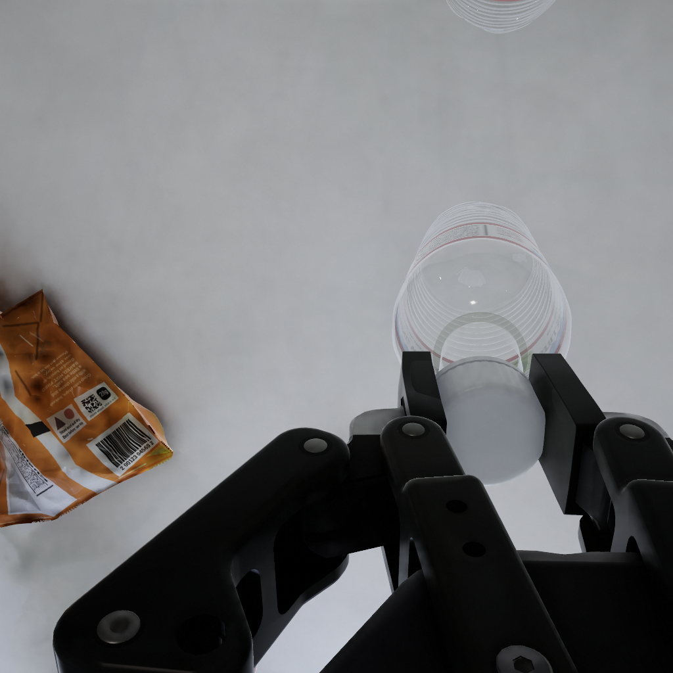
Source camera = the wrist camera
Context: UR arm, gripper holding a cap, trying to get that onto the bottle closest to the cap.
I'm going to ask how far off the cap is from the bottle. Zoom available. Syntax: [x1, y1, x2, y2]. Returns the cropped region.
[310, 260, 570, 520]
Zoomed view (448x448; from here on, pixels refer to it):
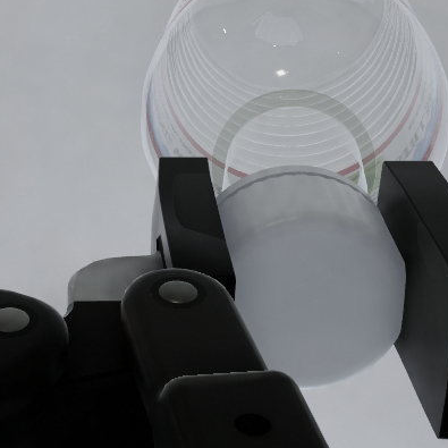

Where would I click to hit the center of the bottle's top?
(292, 169)

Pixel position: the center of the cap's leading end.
(288, 253)

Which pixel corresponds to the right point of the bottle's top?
(377, 166)

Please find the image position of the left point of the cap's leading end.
(190, 262)

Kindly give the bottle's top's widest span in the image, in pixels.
165 px

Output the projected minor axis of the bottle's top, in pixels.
152 px

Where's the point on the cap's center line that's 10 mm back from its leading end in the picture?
(300, 287)

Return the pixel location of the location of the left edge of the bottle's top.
(210, 172)

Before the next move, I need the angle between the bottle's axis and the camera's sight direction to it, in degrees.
19°

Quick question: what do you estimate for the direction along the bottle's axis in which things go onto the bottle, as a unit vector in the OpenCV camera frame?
[0.19, -0.29, 0.94]

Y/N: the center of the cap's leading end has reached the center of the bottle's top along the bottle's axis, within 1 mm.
no

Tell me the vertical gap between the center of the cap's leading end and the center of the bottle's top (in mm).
46.2 mm

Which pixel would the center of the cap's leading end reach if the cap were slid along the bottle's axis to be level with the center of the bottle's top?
(285, 154)

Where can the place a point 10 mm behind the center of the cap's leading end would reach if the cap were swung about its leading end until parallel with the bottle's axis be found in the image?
(289, 282)

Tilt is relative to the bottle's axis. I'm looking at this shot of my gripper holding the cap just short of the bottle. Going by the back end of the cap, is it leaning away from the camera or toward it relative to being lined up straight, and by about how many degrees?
Away from the camera, 5°

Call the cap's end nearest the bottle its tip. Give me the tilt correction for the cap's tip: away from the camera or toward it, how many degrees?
Away from the camera, 5°

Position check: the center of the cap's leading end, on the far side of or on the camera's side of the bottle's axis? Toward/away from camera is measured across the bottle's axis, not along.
camera's side

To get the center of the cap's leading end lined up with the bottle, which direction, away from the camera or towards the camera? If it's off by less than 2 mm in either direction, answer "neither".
away

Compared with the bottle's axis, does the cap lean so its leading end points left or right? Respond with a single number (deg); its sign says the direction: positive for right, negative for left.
-9

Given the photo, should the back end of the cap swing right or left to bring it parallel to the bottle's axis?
left
